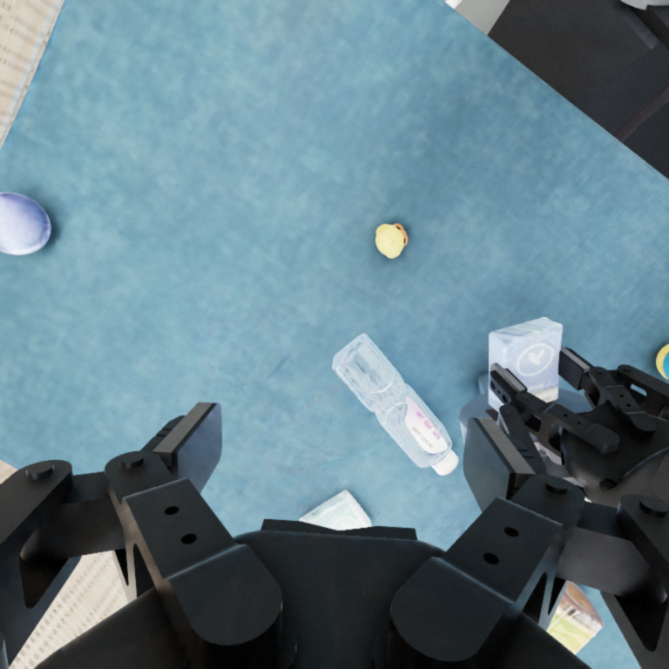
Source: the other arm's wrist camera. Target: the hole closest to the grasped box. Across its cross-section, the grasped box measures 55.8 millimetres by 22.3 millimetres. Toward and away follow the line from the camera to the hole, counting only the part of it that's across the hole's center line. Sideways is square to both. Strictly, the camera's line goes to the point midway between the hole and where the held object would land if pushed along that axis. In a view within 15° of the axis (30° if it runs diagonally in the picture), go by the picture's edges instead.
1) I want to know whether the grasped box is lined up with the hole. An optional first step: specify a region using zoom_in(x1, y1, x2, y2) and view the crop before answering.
zoom_in(460, 270, 630, 440)
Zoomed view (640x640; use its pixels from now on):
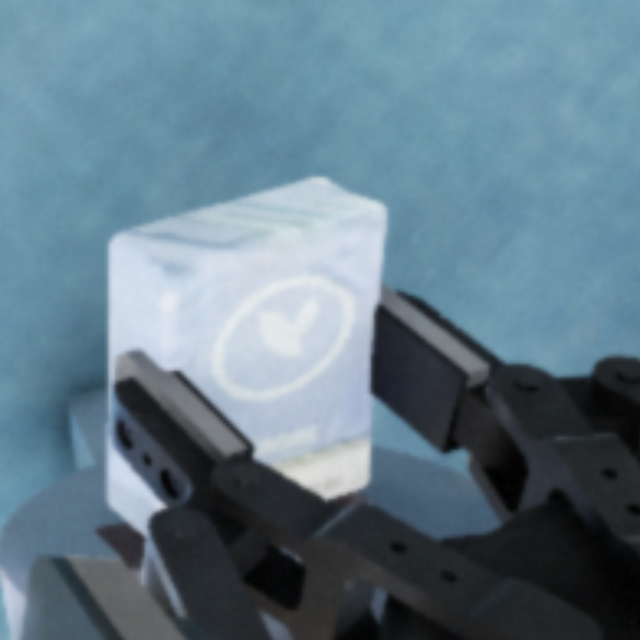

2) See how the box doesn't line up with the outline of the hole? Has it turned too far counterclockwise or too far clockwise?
counterclockwise

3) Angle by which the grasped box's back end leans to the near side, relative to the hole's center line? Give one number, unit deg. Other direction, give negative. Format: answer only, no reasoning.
14

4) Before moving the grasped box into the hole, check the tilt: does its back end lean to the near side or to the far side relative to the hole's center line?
Near side

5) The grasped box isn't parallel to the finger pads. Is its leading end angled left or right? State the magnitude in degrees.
0°

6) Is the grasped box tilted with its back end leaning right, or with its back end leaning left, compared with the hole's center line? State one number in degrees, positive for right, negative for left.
6

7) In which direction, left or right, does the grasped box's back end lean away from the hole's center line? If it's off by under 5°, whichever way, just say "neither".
Right

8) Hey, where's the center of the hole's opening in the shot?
(241, 528)

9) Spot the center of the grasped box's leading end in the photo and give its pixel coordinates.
(238, 500)

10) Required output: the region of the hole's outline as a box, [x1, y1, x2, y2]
[95, 486, 392, 570]

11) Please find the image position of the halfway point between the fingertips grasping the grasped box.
(249, 356)

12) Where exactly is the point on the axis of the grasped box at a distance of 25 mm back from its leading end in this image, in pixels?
(240, 413)

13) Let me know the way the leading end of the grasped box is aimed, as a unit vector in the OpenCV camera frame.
[0.19, 0.87, 0.46]

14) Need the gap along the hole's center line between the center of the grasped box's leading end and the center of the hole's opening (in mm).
7

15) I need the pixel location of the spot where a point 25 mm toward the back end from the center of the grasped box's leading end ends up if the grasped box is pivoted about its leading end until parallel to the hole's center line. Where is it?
(225, 400)

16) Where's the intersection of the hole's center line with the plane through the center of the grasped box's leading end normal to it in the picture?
(237, 499)

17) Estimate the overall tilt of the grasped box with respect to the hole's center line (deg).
16

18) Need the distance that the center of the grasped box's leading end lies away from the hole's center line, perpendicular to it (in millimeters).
0
